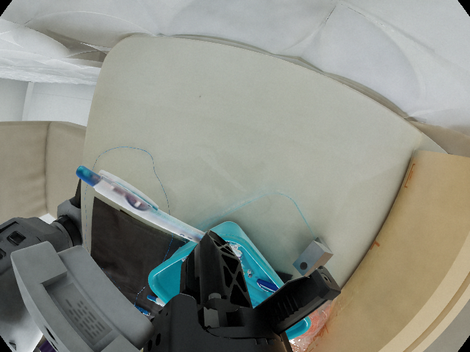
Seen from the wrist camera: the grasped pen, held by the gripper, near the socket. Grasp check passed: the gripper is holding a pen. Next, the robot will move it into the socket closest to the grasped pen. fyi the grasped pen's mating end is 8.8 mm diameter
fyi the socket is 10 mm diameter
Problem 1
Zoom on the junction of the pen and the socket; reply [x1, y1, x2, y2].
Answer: [220, 220, 320, 320]
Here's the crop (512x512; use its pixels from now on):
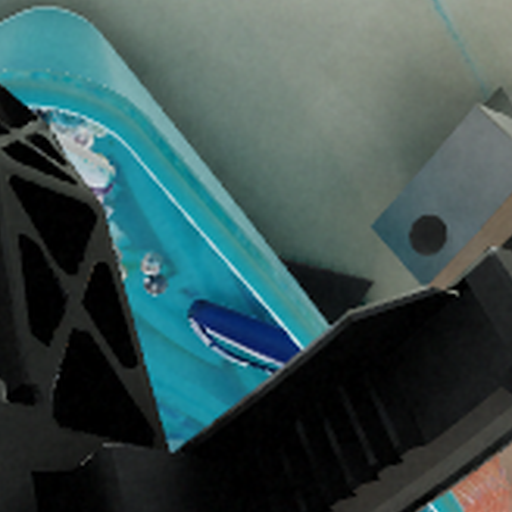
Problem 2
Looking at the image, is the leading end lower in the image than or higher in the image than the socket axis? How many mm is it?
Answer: 0.4 mm higher
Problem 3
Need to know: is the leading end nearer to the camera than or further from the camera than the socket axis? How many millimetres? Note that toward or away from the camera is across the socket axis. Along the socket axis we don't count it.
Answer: 8.5 mm further
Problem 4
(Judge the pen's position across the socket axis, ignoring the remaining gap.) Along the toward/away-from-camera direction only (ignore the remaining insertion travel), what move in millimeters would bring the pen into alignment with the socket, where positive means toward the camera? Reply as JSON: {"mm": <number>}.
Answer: {"mm": 8.5}
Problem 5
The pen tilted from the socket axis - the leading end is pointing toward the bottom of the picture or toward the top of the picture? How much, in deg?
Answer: Hard to tell from this view: probably between 5.0° up and 25.0° down. A closer look or another angle would help.
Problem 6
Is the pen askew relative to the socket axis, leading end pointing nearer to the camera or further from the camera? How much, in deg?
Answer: Unclear from this view: somewhere between 21.0° nearer and 12.0° further. A closer look or another angle would help.
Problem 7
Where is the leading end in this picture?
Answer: (109, 177)
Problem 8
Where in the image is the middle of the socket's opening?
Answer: (428, 235)
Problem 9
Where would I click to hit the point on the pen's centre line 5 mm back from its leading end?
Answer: (86, 168)
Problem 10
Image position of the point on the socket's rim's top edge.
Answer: (432, 214)
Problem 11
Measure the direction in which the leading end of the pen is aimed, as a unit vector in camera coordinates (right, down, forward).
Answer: [0.78, 0.50, 0.37]
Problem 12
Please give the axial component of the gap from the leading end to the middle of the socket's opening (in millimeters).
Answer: 99.7
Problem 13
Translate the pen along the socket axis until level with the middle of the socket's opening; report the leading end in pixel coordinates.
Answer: (397, 229)
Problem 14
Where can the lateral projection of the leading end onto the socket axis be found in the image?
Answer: (146, 187)
